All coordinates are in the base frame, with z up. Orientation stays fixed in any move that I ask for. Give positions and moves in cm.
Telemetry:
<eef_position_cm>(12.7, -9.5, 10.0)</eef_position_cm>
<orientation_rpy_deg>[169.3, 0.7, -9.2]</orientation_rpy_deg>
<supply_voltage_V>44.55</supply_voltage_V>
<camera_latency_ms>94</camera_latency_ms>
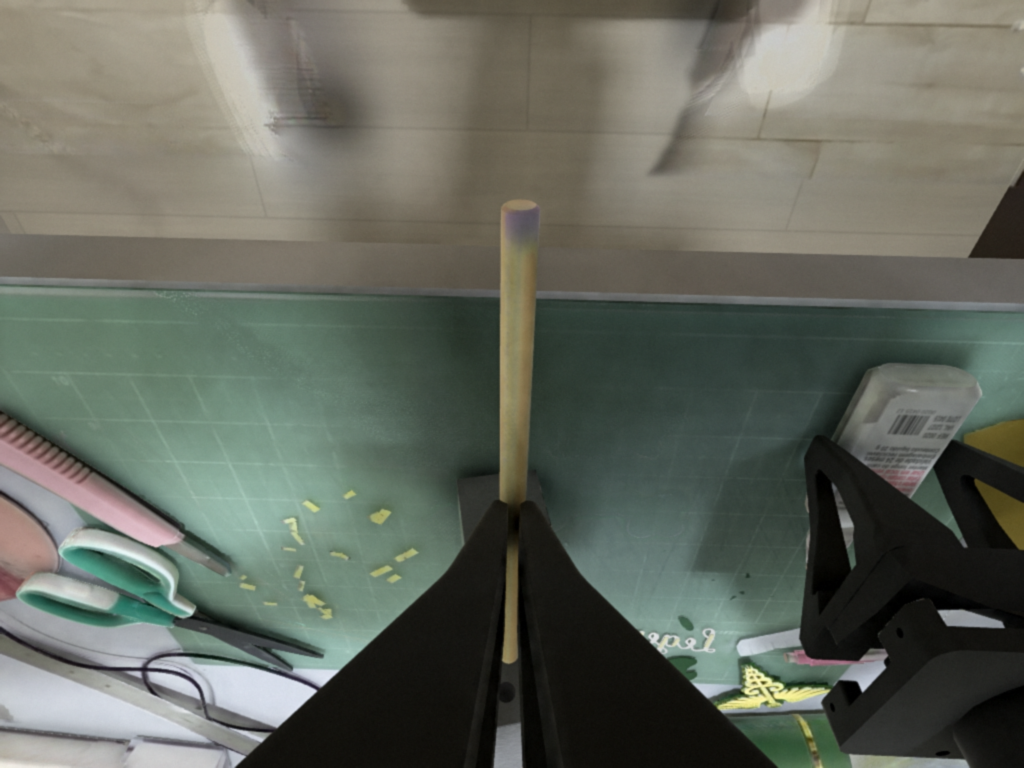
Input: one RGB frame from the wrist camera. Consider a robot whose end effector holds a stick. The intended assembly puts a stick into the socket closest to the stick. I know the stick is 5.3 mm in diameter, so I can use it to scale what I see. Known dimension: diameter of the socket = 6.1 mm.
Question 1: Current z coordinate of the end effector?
10.0 cm
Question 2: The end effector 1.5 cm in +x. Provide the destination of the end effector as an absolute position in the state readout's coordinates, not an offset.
(14.2, -9.5, 10.0)
